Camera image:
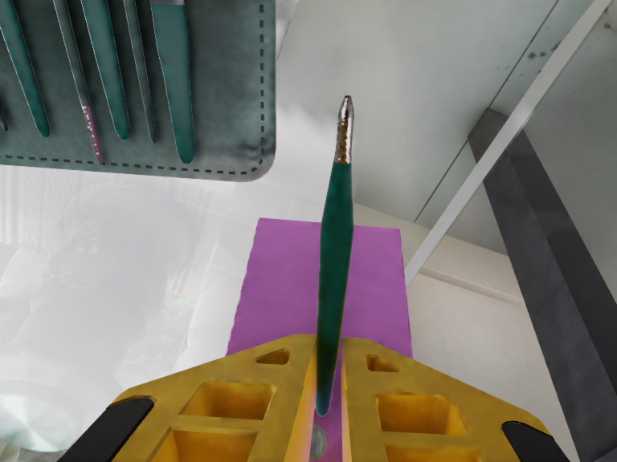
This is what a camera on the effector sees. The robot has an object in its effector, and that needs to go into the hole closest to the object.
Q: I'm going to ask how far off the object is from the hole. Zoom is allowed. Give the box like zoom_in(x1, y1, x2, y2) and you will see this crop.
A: zoom_in(240, 272, 430, 462)
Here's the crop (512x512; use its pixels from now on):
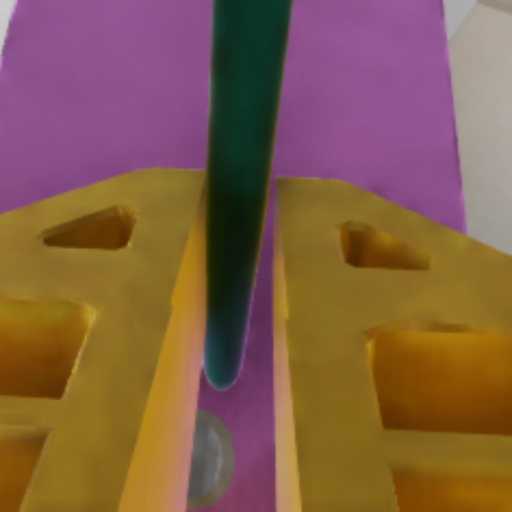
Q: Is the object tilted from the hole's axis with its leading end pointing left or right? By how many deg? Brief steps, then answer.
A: Leading end at [221, 383]
30 mm back along its center line: [241, 145]
If it were straight, that would be at [248, 136]
The difference has a component of 6.5 px left
At about 15.18 px/mm, that's 6.5 / 15.18 = 0.4 mm
Its back end leans asin(0.4 / 30) = 1° that way, so its leading end points right
So: right, 1°
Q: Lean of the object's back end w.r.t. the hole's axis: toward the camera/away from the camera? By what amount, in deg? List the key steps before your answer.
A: If it were straight, the object would be seen about 31° from end-on
It's seen about 30° from end-on
Its back end leans 31 - 30 = 1° toward the camera, so its leading end points away from the camera
So: toward, 1°
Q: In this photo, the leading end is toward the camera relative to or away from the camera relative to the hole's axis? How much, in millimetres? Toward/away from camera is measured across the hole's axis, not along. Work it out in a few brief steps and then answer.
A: Leading end at [221, 383], hole at [168, 454]
Gap along the axis ≈ 8.1 mm
Pushed straight in, it lands at [215, 436]
Its miss has a component of 23.4 px away from the camera
Scale that way ≈ 11.3 px/mm
Offset = 23.4 / 11.3 = 2.1 mm
So: away, 2.1 mm
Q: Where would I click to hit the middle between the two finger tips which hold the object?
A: [235, 226]
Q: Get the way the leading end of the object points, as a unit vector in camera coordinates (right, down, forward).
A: [-0.03, 0.76, 0.65]
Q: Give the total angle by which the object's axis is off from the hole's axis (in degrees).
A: 2°
